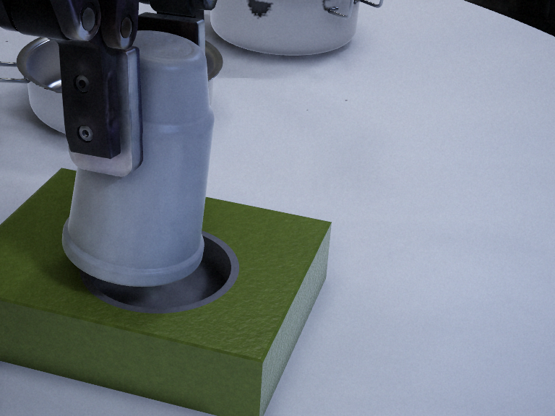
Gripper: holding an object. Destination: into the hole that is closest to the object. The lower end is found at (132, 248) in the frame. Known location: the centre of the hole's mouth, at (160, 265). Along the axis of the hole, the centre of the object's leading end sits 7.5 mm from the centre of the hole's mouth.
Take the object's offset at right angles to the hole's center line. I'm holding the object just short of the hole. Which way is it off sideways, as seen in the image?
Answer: Left.

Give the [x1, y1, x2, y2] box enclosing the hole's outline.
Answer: [88, 228, 230, 307]

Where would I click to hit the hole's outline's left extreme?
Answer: (88, 267)

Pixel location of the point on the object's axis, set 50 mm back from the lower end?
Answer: (151, 109)

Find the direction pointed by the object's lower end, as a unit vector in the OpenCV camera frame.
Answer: [-0.19, 0.86, 0.48]

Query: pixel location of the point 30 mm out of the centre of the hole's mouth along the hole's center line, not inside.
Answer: (159, 187)

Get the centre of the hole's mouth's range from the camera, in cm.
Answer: 32.3 cm

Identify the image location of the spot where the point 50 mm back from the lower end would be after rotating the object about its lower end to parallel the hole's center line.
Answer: (129, 109)

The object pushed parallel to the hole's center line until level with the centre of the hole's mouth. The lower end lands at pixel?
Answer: (133, 267)

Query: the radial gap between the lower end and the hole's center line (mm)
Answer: 8.9 mm
